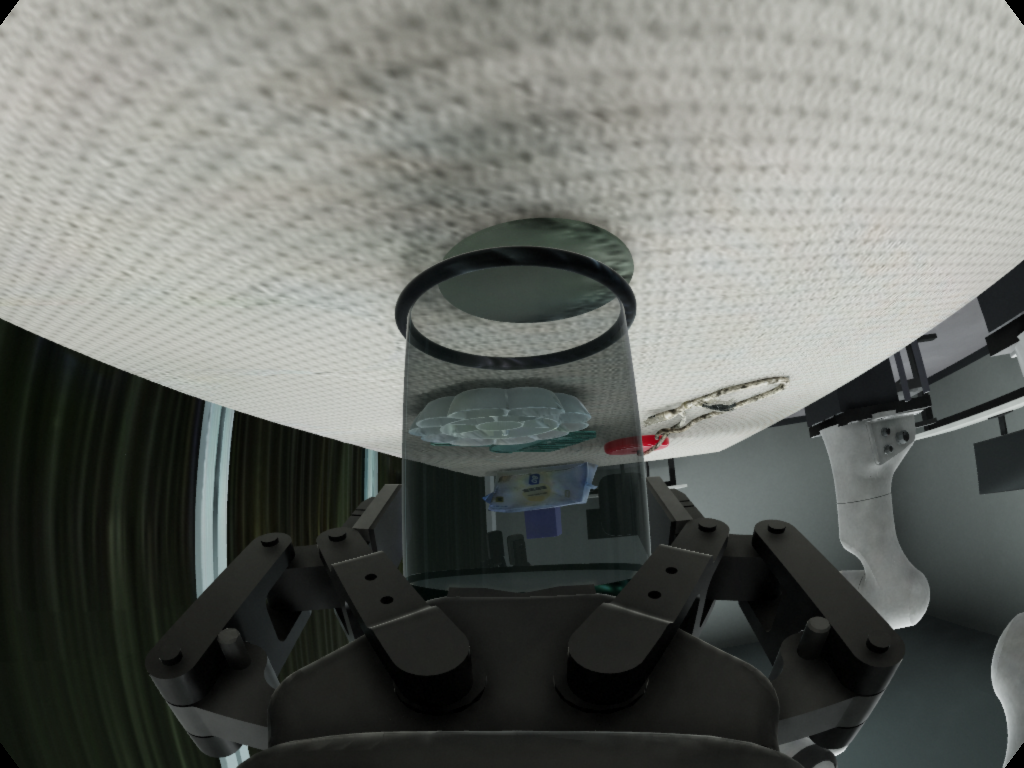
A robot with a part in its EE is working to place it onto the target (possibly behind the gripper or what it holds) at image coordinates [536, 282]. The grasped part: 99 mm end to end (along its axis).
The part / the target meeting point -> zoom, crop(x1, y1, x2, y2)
crop(300, 110, 850, 660)
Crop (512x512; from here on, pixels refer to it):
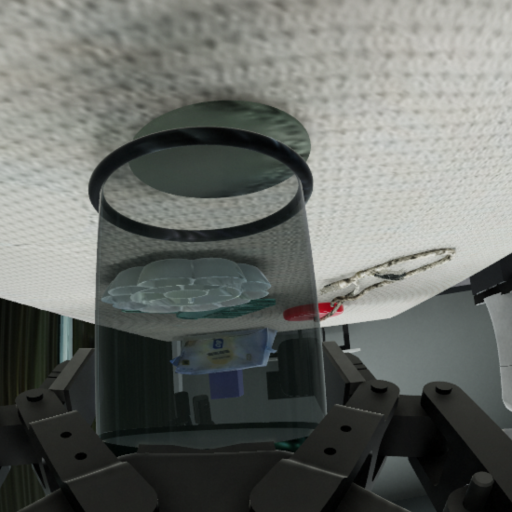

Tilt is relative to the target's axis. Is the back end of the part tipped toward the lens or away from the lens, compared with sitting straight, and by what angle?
Toward the lens, 3°

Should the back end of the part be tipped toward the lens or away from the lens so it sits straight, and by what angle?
Away from the lens, 3°

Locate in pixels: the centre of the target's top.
[220, 160]

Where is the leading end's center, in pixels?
[200, 189]

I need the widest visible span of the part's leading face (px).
216

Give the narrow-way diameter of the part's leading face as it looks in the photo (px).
108

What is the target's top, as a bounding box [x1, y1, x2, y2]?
[127, 104, 311, 198]

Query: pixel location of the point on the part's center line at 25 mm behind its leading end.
[202, 246]

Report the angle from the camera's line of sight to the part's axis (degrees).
61

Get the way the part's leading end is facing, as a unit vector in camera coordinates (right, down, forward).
[-0.04, -0.94, 0.34]

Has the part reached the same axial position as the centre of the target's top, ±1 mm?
no

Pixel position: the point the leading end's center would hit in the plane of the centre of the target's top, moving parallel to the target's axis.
[198, 161]
